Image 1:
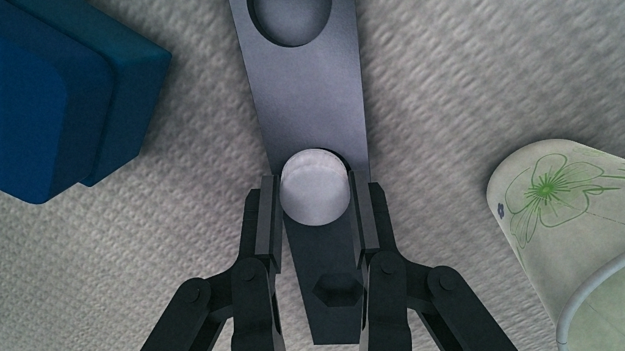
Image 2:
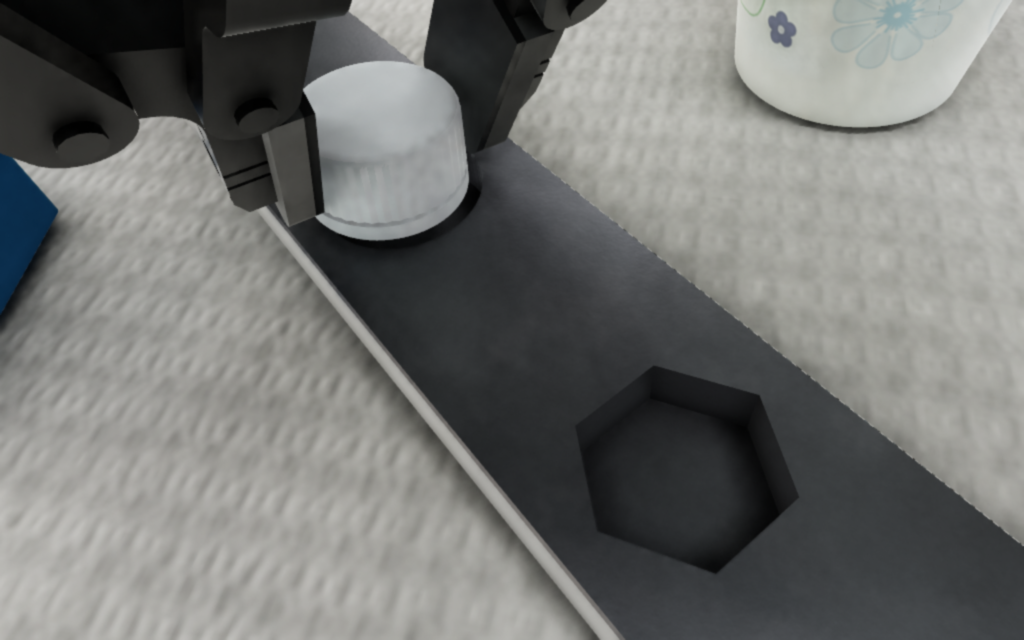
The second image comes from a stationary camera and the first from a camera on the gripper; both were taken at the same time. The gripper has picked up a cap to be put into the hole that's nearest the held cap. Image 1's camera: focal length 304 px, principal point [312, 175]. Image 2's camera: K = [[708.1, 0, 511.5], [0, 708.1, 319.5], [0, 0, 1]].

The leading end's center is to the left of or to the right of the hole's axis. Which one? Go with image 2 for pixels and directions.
Left

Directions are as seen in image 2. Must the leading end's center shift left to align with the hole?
No

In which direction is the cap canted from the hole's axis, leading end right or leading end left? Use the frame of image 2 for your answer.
Left

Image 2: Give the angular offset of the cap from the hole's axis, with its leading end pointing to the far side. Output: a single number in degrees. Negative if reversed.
-1

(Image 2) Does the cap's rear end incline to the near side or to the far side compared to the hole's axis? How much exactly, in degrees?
1 deg to the far side
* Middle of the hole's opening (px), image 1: [319, 178]
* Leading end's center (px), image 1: [314, 178]
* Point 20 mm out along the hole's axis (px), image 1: [316, 200]
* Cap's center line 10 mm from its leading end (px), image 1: [314, 189]
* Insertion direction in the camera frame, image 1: [0.08, -0.46, 0.89]
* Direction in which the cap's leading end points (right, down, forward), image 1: [-0.01, -0.45, 0.89]
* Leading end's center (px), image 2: [388, 183]
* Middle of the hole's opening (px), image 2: [401, 187]
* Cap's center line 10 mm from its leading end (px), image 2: [379, 142]
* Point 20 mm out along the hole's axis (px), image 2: [376, 105]
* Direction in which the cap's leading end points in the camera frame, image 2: [0.02, 0.62, 0.79]
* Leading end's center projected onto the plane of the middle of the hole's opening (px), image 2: [390, 189]
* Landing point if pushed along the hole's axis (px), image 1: [314, 177]
